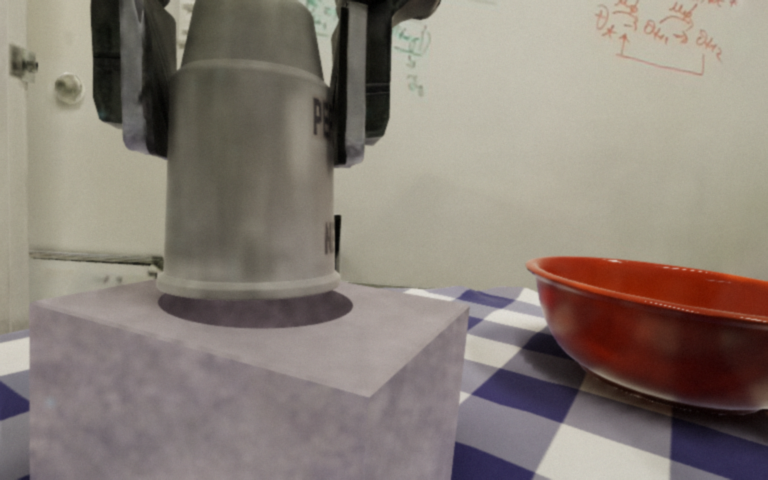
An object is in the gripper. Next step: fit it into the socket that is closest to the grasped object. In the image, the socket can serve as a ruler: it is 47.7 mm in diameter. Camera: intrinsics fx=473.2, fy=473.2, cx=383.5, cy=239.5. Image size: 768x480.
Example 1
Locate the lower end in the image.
(253,283)

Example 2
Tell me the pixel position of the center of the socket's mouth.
(260,299)

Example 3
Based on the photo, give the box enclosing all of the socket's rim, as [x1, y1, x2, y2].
[158, 279, 352, 328]

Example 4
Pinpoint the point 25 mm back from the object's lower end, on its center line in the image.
(254,187)

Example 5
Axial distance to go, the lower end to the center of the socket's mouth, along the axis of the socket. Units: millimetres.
3 mm

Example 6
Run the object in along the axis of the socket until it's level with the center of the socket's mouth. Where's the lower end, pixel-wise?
(252,295)

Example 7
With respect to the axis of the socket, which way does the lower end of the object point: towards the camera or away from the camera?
towards

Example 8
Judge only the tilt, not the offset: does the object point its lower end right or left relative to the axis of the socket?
right

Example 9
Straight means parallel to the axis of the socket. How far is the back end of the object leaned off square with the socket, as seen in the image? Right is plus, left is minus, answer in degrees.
-2.5°

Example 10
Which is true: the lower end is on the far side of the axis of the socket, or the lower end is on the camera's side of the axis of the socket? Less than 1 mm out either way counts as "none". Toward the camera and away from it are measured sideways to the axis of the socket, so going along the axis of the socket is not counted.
far side

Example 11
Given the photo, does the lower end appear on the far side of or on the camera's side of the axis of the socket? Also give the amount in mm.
3 mm to the far side
